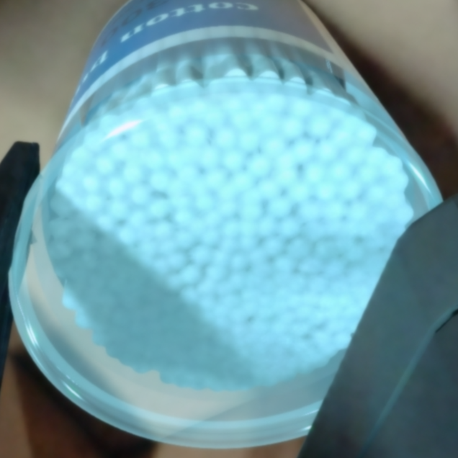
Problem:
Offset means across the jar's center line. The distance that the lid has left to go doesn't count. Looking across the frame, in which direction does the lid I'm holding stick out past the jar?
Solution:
To the left.
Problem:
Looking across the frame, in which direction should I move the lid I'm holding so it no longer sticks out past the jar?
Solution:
To the right.
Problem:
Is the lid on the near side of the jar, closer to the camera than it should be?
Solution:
No
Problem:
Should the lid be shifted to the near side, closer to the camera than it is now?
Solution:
Yes
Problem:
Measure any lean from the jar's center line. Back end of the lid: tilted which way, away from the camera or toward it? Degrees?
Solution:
Away from the camera, 4°
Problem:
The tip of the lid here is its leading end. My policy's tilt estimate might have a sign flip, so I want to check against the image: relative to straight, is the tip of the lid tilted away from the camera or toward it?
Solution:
The tip is tilted toward the camera.
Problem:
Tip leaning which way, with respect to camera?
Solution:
Toward the camera.
